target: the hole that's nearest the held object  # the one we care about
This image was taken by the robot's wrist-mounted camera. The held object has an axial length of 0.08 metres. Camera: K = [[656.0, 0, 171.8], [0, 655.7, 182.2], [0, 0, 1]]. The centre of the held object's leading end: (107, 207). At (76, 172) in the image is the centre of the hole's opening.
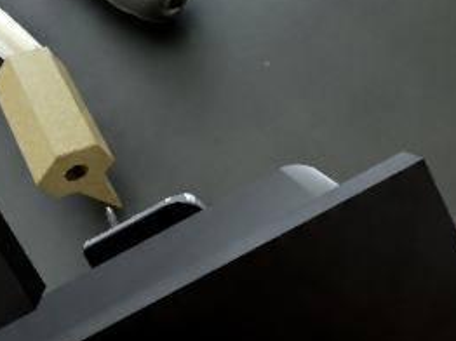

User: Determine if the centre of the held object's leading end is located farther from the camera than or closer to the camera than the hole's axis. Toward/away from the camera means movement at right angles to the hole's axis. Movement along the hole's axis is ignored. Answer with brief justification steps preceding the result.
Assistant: Leading end at (107, 207), hole at (76, 172)
Gap along the axis ≈ 20.1 mm
Pushed straight in, it lands at (81, 155)
Its miss has a component of 13.4 px closer to the camera
Scale that way ≈ 1.71 px/mm
Offset = 13.4 / 1.71 = 7.8 mm
Final answer: Closer
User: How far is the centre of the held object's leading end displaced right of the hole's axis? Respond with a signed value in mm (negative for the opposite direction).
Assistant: +3.7
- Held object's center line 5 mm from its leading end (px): (113, 220)
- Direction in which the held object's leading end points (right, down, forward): [-0.40, -0.74, 0.54]
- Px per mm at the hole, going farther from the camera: 1.7
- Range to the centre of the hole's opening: 21.1 cm
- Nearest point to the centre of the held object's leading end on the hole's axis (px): (101, 223)
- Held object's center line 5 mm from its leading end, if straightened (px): (114, 220)
